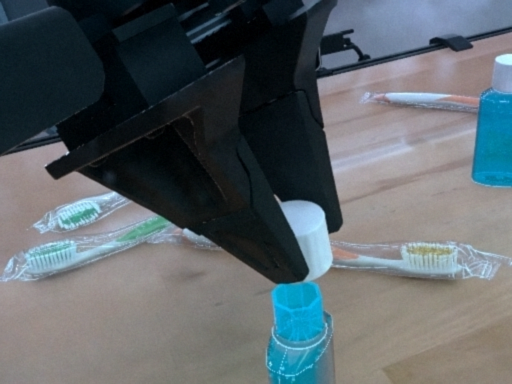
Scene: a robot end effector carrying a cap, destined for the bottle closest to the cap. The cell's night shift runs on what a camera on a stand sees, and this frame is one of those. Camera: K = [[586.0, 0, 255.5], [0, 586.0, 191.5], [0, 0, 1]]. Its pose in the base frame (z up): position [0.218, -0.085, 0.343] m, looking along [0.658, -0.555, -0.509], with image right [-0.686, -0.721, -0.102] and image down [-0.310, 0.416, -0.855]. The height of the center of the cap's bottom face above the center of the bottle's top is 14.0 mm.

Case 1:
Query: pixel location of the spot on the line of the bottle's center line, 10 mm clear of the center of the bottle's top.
(294, 272)

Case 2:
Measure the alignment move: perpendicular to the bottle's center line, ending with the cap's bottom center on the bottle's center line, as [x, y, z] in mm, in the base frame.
[1.1, 1.3, 0.0]

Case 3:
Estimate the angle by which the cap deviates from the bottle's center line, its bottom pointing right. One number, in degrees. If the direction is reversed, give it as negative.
5

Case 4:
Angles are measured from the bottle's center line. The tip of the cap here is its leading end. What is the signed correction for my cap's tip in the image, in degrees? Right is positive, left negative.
-5°

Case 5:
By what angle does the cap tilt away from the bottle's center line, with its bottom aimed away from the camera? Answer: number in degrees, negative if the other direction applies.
-1

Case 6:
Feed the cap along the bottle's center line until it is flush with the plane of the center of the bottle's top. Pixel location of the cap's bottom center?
(301, 294)

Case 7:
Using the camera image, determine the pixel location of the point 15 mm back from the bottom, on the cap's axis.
(291, 225)

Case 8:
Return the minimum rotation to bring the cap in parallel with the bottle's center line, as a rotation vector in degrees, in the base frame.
[3, -4, 0]

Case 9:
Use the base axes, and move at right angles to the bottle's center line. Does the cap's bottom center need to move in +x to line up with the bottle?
yes

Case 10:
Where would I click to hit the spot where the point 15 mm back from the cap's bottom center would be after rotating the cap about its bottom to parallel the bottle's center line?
(295, 225)

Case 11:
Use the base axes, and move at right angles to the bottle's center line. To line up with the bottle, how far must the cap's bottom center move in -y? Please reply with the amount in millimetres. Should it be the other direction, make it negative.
-1.3

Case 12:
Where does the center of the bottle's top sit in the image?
(296, 294)

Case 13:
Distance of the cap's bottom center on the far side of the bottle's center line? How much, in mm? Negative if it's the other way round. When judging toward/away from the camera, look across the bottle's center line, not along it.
0.1

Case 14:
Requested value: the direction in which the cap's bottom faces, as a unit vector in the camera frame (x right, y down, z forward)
[0.19, 0.85, 0.49]

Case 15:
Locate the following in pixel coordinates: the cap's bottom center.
(298, 262)
